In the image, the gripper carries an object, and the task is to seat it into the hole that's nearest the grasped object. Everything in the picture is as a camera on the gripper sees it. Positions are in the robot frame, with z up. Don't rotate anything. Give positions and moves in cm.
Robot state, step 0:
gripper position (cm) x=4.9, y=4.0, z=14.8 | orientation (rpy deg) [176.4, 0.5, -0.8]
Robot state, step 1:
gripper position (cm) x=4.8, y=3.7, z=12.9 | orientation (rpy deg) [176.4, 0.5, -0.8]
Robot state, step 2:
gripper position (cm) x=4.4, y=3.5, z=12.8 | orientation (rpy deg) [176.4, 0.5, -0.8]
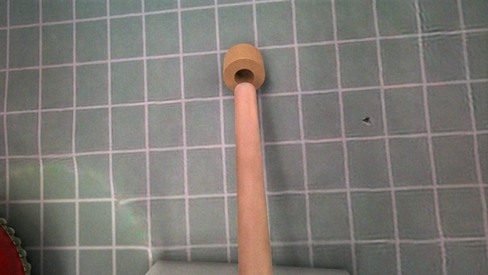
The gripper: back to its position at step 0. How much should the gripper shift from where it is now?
x=0.5, y=0.5, z=2.0
